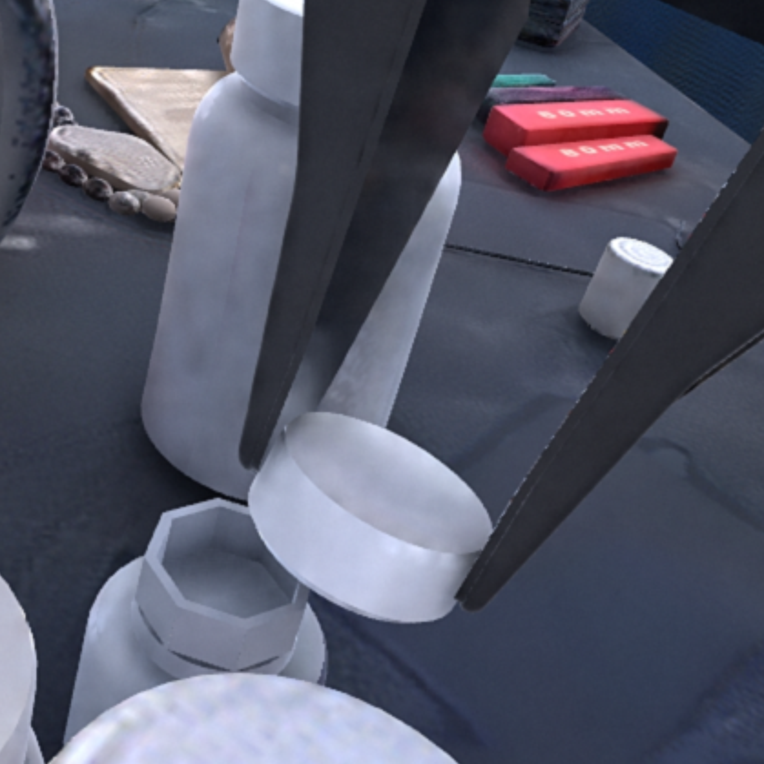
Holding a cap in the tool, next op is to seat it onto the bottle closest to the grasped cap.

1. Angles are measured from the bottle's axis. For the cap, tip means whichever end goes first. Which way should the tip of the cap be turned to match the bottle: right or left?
Right
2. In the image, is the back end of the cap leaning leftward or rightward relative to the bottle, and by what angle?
Rightward, 10°
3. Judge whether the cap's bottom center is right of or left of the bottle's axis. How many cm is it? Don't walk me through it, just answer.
1.30 cm right
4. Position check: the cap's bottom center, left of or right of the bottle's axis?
right
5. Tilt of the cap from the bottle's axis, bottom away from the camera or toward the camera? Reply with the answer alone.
toward
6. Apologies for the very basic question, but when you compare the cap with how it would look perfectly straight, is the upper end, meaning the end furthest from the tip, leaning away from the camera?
Yes
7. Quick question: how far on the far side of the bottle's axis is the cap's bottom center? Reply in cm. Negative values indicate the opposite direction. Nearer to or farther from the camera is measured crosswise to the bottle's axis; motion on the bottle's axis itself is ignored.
-0.10
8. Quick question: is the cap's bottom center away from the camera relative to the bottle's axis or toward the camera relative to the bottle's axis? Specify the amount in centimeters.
0.10 cm toward
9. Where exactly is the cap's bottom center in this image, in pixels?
x=347, y=550
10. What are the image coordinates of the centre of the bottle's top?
x=231, y=558
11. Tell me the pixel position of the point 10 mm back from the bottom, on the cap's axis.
x=384, y=482
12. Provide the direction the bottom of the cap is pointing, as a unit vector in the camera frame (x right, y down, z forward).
[-0.39, 0.86, 0.33]
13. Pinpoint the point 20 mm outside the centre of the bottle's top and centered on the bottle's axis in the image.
x=265, y=433
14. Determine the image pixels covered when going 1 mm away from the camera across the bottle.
5.7
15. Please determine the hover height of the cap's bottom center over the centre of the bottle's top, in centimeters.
0.82
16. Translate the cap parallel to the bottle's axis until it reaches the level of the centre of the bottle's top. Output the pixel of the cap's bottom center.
x=330, y=599
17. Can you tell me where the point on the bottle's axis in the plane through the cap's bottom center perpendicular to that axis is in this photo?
x=244, y=510
